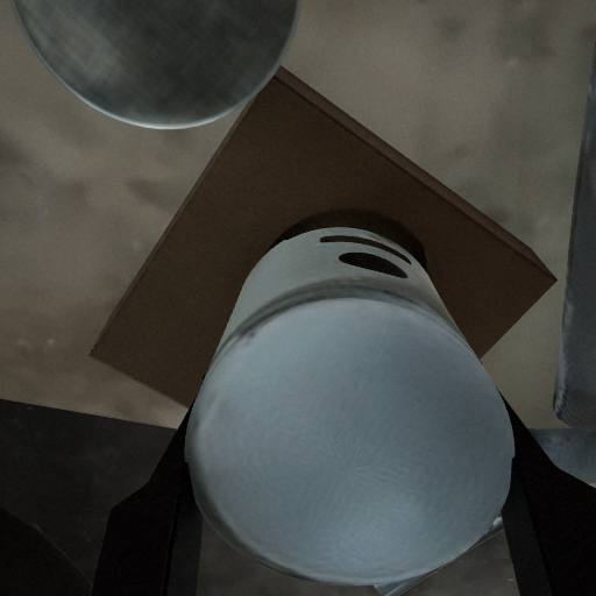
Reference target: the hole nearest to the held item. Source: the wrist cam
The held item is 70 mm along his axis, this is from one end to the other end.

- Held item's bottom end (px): (334, 326)
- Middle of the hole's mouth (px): (342, 296)
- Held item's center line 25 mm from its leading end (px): (338, 364)
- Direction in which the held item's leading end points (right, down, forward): [0.02, -0.32, 0.95]
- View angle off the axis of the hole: 28°
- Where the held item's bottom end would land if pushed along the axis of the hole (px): (330, 286)
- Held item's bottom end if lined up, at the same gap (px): (348, 337)
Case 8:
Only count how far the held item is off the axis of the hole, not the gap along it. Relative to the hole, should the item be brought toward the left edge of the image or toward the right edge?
It should be brought toward the right edge.
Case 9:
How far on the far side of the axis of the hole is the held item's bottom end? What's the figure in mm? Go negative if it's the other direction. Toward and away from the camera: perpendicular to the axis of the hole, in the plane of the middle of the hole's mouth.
-4.2
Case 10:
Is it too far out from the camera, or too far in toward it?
Too far in toward the camera, 4.2 mm.
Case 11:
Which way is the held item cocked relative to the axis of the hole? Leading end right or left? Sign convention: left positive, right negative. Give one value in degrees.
0
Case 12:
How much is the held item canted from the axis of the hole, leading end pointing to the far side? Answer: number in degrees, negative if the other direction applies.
+9
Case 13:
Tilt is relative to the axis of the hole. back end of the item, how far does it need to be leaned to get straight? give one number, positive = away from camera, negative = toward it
+9°
